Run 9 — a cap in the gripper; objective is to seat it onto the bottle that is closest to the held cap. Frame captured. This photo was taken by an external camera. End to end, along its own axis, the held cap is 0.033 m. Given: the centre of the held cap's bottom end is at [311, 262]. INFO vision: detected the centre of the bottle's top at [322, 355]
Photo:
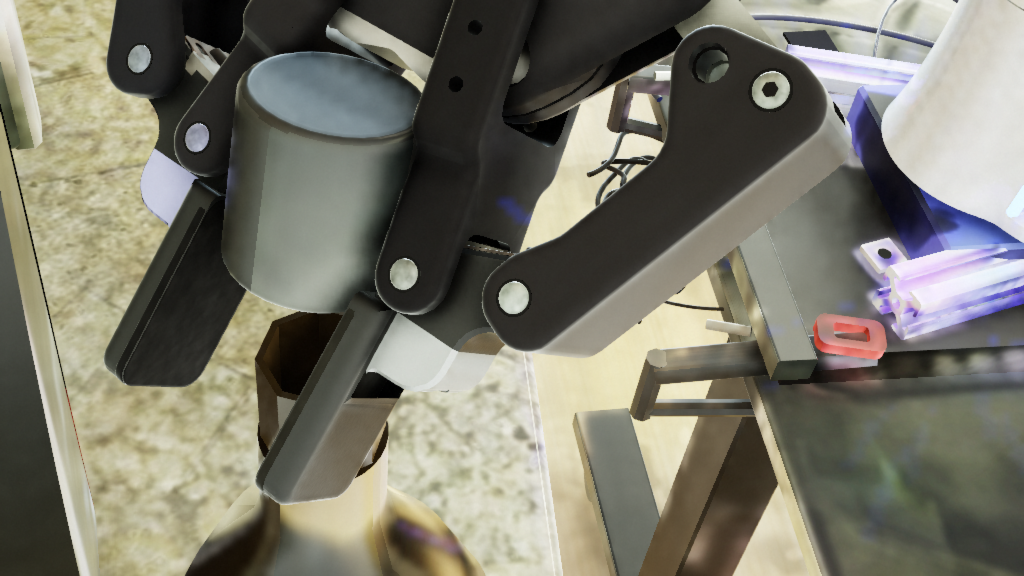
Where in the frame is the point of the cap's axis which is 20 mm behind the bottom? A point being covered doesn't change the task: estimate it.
[326, 163]
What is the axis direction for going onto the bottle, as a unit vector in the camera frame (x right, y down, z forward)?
[-0.11, 0.66, 0.74]
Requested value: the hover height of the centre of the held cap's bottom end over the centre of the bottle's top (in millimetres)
30
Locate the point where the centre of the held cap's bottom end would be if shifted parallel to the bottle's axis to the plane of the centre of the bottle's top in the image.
[313, 368]
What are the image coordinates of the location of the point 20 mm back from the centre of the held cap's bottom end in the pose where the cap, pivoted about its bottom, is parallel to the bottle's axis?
[310, 177]
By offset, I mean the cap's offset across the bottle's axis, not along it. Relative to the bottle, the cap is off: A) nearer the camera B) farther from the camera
A
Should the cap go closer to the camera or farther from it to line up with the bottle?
Farther
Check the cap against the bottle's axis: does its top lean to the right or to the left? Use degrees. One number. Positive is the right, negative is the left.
8
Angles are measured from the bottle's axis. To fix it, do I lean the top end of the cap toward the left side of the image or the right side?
Left side
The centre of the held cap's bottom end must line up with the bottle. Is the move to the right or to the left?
right
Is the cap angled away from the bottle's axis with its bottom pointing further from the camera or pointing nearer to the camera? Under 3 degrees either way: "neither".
nearer
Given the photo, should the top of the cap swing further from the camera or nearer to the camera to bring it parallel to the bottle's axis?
nearer
